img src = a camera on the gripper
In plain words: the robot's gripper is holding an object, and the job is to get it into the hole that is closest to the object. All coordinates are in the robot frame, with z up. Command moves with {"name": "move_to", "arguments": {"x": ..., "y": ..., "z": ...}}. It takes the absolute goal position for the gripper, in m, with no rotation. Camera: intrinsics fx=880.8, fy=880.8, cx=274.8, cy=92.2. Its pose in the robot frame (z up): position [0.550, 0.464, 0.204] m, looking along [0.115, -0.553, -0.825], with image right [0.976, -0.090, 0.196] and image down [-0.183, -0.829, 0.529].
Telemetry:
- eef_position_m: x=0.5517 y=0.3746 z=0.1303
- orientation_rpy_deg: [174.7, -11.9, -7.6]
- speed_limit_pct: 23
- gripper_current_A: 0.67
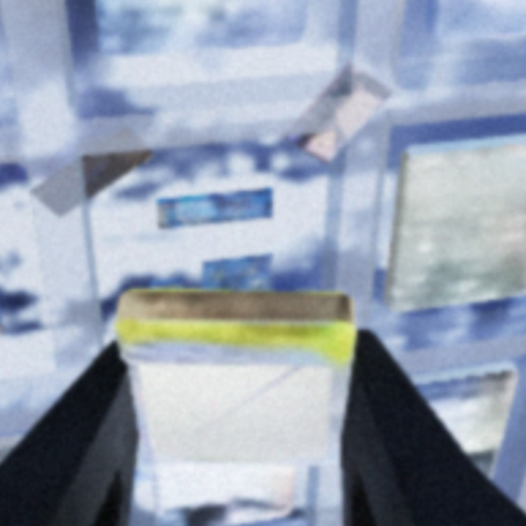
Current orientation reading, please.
[174.7, -11.9, -7.6]
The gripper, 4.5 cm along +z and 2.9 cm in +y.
{"name": "move_to", "arguments": {"x": 0.5517, "y": 0.4036, "z": 0.1753}}
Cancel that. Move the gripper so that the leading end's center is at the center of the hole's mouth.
{"name": "move_to", "arguments": {"x": 0.5511, "y": 0.3697, "z": 0.1087}}
